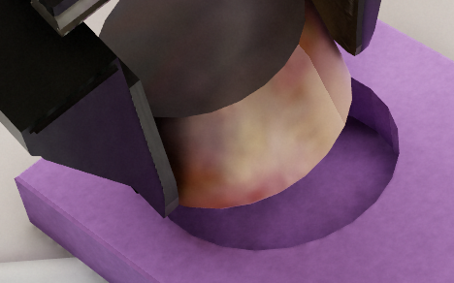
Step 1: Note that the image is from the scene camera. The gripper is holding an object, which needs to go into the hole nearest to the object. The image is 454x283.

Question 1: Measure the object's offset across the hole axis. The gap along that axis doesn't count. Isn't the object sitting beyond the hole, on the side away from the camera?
Yes
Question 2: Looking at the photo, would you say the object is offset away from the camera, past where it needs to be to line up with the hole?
Yes
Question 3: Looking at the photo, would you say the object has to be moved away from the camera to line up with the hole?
No
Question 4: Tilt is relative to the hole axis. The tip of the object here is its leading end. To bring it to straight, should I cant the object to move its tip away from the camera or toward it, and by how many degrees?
Tip toward the camera, 3°
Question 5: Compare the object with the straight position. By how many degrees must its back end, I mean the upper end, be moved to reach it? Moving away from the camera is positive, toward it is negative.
+3°
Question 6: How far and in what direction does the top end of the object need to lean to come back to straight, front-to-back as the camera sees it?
3° away from the camera
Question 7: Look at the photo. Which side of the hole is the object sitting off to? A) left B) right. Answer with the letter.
A
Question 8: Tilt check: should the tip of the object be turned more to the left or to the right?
left
